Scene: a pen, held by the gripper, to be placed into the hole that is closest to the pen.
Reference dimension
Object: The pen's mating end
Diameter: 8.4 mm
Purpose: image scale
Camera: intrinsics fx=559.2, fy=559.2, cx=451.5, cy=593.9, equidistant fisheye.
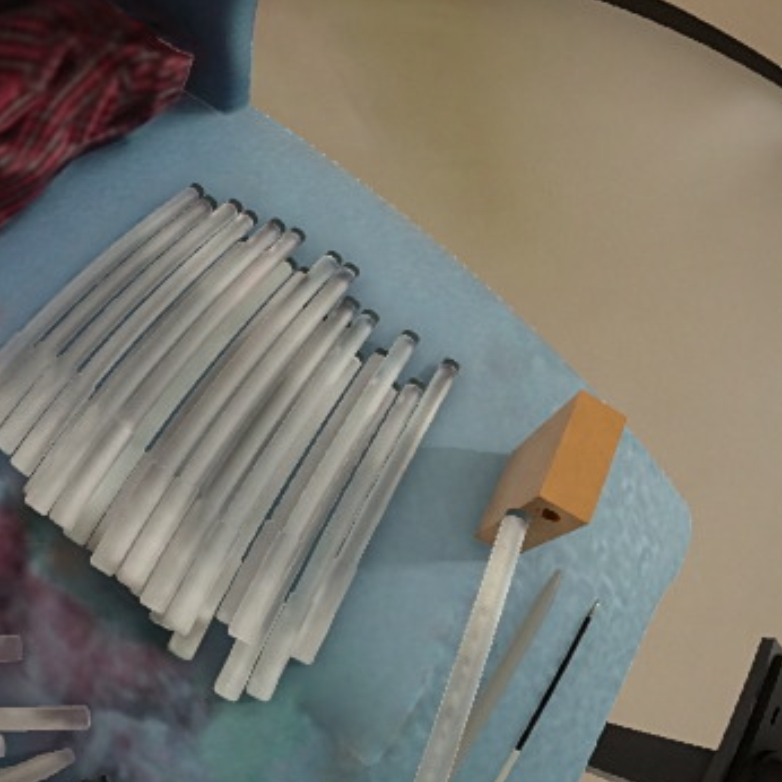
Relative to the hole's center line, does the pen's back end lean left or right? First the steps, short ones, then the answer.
Leading end at (517, 514)
50 mm back along its center line: (474, 649)
If it were straight, that would be at (458, 652)
The difference has a component of 14.2 px right
At about 3.31 px/mm, that's 14.2 / 3.31 = 4.3 mm
Its back end leans asin(4.3 / 50) = 5° that way, so its leading end points left
Answer: Right
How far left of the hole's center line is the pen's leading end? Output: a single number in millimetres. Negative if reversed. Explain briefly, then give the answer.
Leading end at (517, 514), hole at (548, 514)
Gap along the axis ≈ 6.8 mm
Pushed straight in, it lands at (524, 497)
Its miss has a component of 28.4 px left
Scale that way ≈ 2.93 px/mm
Offset = 28.4 / 2.93 = 9.7 mm
Answer: 9.7
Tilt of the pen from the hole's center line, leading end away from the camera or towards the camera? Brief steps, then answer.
If it were straight, the pen would be seen about 68° from end-on
It's seen about 55° from end-on
Its back end leans 68 - 55 = 13° towards the camera, so its leading end points away from the camera
Answer: Away
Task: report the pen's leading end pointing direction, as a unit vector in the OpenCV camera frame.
[0.30, -0.85, 0.42]
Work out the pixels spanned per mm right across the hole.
2.9
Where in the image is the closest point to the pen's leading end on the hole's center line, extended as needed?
(541, 531)
